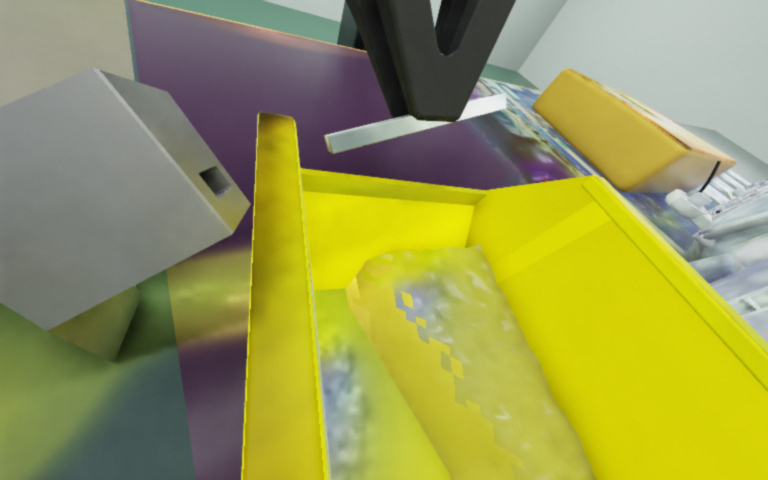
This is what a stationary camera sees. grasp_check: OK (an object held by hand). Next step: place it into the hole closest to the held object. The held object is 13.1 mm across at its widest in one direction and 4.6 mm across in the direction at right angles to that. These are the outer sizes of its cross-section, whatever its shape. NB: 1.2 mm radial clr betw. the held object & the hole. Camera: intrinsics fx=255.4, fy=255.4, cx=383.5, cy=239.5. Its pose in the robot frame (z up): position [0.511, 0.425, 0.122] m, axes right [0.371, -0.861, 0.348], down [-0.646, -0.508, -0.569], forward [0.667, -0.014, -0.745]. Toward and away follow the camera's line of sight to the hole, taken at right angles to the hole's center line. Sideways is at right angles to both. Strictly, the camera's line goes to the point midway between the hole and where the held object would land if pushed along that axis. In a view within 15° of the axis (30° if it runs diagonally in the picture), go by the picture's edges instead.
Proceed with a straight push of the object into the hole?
Not yet. Tilt the object's rear end 12° toward the top of the picture, pivoting on its leading end. Move the object 4.0 mm toward the top of the picture and 1.1 mm nearer to the camera. Then slide it straight in.
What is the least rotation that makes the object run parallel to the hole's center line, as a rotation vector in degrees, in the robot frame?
[-8, -5, 6]
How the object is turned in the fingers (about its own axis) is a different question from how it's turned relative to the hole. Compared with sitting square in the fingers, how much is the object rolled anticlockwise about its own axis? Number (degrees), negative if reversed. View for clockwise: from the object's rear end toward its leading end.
6
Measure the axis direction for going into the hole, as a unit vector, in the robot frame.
[-0.70, 0.50, -0.50]
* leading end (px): (328, 144)
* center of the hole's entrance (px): (217, 181)
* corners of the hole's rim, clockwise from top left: (197, 173), (216, 165), (232, 187), (218, 199)
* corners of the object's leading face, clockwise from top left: (323, 135), (328, 135), (333, 153), (328, 150)
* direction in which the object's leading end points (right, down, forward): [-0.93, 0.32, -0.19]
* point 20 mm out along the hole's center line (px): (286, 146)
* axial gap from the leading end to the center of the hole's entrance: 30.5 mm
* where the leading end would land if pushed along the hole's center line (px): (228, 194)
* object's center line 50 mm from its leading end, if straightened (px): (474, 70)
